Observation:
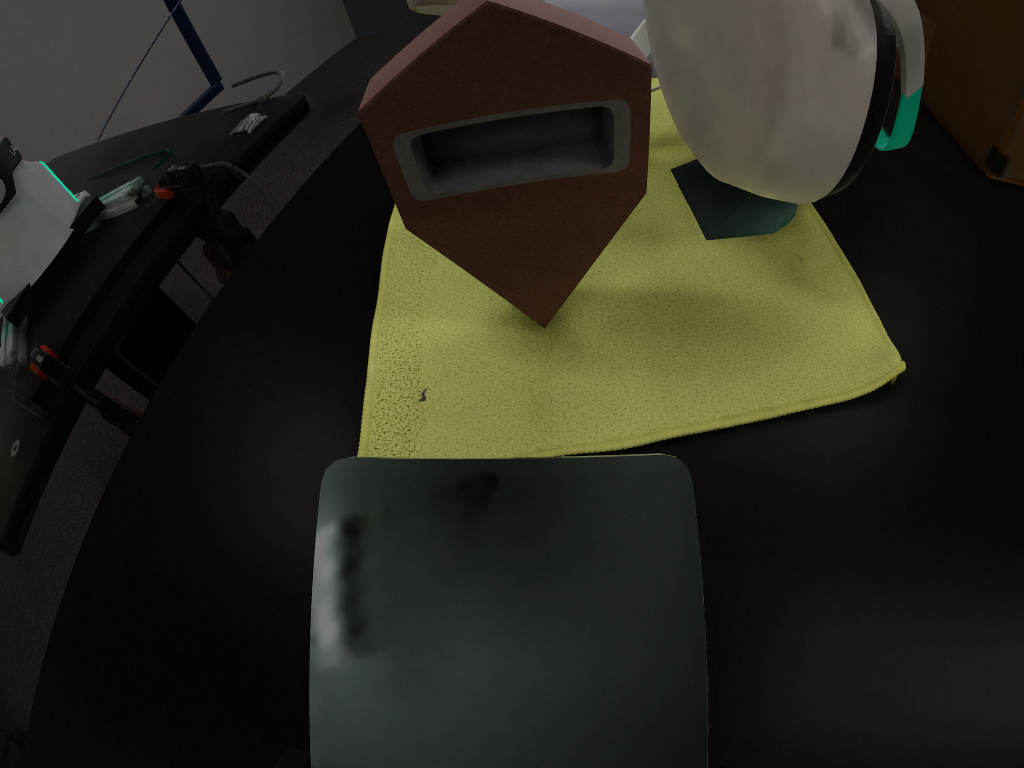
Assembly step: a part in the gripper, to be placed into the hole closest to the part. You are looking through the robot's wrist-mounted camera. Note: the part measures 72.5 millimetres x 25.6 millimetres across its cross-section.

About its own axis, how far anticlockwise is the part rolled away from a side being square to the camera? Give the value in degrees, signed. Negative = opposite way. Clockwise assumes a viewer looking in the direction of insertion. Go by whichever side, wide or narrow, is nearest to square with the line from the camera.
1
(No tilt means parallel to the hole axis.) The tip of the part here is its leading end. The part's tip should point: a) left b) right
a
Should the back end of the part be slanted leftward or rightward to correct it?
It should be slanted rightward.
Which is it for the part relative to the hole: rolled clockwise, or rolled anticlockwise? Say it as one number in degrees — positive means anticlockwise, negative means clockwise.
-8
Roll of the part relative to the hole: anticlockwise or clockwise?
clockwise
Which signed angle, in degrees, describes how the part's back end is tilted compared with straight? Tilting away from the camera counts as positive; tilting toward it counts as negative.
+4°
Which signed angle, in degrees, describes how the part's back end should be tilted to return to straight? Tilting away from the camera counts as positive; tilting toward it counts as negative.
-4°
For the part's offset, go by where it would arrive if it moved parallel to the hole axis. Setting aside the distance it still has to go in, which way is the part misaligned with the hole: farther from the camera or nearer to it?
Nearer
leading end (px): [506, 469]
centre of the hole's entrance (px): [515, 149]
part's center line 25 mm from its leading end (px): [507, 591]
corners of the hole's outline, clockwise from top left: [407, 137], [613, 105], [614, 167], [427, 195]
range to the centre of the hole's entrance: 19.1 cm
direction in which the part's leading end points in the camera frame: [-0.01, -0.90, 0.44]
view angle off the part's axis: 74°
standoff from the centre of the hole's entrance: 126.0 mm
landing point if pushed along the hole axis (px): [483, 135]
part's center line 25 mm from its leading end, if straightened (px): [515, 590]
